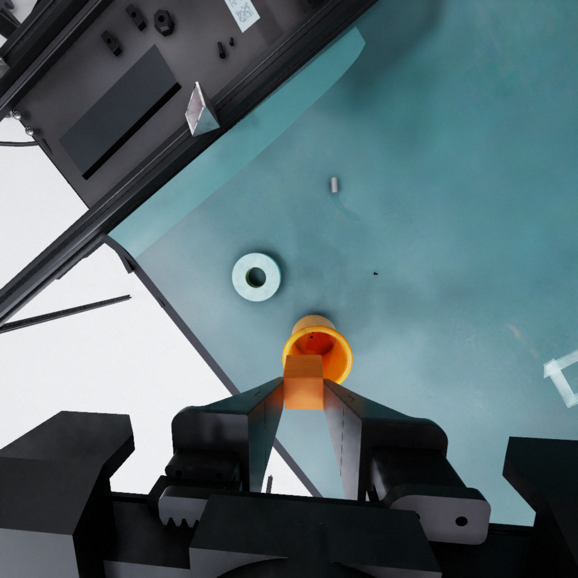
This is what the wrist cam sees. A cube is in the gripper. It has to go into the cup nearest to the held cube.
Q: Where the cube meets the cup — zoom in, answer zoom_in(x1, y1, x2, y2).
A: zoom_in(210, 280, 370, 440)
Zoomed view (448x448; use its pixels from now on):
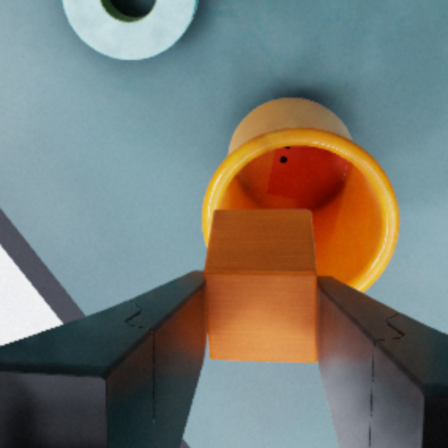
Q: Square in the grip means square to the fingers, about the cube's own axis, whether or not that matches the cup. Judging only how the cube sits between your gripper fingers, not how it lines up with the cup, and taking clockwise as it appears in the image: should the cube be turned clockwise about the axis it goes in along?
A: Yes
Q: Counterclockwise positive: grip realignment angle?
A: -3°
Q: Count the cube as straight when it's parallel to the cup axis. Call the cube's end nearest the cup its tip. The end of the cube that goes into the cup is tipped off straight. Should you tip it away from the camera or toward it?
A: away
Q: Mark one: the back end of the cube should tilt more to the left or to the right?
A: right
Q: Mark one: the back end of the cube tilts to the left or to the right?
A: left
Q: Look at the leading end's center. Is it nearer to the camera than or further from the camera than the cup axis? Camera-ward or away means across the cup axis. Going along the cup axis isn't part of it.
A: Nearer
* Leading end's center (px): (263,248)
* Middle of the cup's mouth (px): (299,224)
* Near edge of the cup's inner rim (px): (294,144)
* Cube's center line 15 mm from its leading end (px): (262,288)
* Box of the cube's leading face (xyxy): [213, 207, 312, 288]
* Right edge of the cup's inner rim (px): (385,220)
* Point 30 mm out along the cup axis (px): (307,280)
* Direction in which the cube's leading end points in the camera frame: [0.09, -0.30, 0.95]
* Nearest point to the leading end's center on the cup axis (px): (305,265)
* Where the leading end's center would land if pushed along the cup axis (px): (263,210)
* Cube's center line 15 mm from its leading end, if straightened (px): (263,280)
